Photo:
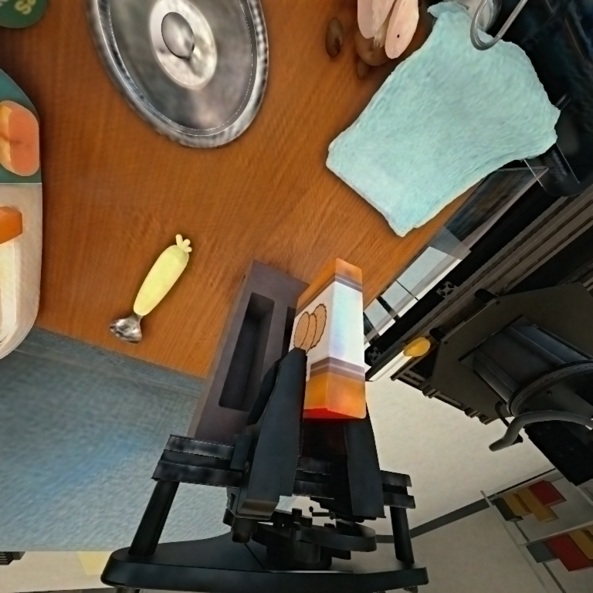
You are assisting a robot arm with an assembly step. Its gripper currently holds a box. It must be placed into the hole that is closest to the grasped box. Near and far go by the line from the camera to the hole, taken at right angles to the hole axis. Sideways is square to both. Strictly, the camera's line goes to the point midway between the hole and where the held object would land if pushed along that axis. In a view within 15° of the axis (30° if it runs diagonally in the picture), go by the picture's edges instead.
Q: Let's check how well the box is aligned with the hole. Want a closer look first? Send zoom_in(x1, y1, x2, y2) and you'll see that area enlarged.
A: zoom_in(210, 250, 420, 460)
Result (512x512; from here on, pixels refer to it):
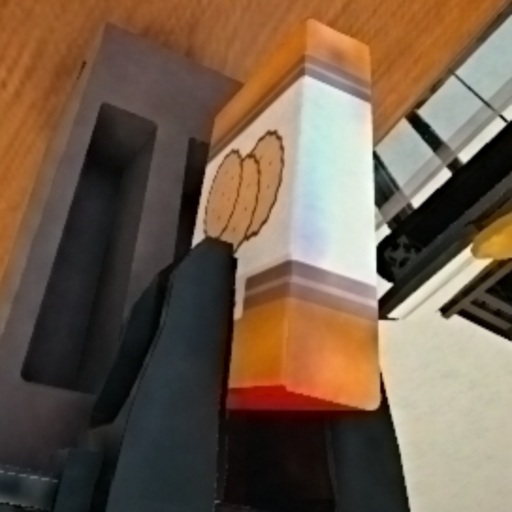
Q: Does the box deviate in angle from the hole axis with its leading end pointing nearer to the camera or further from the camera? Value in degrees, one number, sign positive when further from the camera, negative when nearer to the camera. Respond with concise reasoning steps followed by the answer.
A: Leading end at (223, 241)
30 mm back along its center line: (285, 204)
If it were straight, that would be at (293, 187)
The difference has a component of 15.1 px nearer to the camera
At about 3.18 px/mm, that's 15.1 / 3.18 = 4.7 mm
Its rear end leans asin(4.7 / 30) = 9° that way, so its leading end points further from the camera
Answer: +9
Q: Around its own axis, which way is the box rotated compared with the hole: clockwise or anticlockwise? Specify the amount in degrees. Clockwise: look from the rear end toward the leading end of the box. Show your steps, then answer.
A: Across its leading end, its midline runs from (199, 402) to (240, 125)
Matched to the hole, that would run from (202, 403) to (238, 124)
So it's rolled about 1° clockwise
Answer: 1 degree clockwise
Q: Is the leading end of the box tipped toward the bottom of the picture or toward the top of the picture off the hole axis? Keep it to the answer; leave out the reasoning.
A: up
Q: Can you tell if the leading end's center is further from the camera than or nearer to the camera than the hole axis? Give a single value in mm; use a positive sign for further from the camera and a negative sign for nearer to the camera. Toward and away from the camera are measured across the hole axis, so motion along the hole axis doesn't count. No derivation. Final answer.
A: +1.9
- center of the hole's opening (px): (205, 255)
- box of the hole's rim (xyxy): [154, 135, 239, 422]
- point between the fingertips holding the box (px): (252, 283)
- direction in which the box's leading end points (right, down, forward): [-0.41, 0.46, 0.78]
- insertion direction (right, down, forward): [-0.48, 0.56, 0.67]
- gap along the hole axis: 6.6 mm
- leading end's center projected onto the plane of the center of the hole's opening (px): (210, 251)
